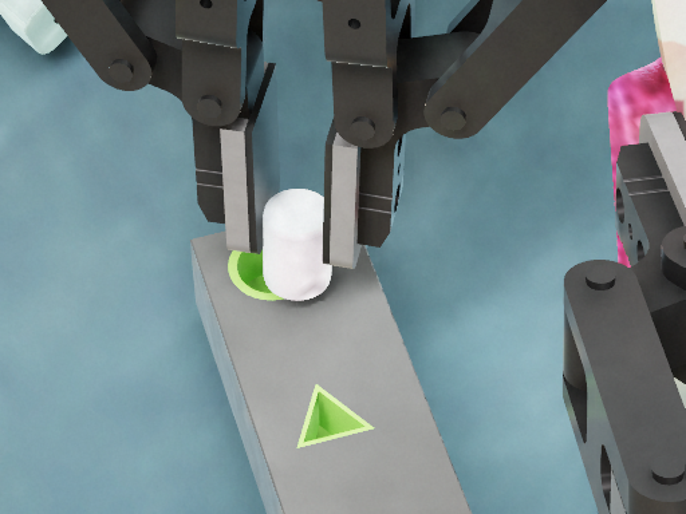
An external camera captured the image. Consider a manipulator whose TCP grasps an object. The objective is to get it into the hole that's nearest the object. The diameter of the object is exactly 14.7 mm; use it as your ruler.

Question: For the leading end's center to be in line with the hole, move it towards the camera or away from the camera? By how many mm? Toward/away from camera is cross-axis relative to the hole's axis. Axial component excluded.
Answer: Away, 5.5 mm
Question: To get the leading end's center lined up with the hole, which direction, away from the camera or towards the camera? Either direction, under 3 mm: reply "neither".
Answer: Away
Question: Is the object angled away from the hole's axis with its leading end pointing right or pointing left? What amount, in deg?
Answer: Left, 2 deg
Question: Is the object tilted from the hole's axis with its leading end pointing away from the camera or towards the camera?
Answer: Towards
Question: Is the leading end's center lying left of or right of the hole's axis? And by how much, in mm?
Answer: Right, 5.3 mm
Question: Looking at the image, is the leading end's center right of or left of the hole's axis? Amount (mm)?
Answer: Right, 5.3 mm
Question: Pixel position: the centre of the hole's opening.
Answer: [272, 265]
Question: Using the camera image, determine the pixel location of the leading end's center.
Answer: [297, 278]
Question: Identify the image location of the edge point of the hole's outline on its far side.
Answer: [271, 237]
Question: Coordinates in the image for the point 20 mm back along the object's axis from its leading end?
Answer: [297, 214]
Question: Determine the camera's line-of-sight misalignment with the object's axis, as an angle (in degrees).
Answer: 42 deg
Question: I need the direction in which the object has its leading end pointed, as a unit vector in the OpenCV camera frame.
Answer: [-0.02, 0.68, 0.73]
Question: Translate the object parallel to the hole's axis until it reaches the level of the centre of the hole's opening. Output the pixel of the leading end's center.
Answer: [297, 283]
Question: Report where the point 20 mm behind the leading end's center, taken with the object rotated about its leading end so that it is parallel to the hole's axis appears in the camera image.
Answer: [295, 219]
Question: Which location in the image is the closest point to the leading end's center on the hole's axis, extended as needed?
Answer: [272, 259]
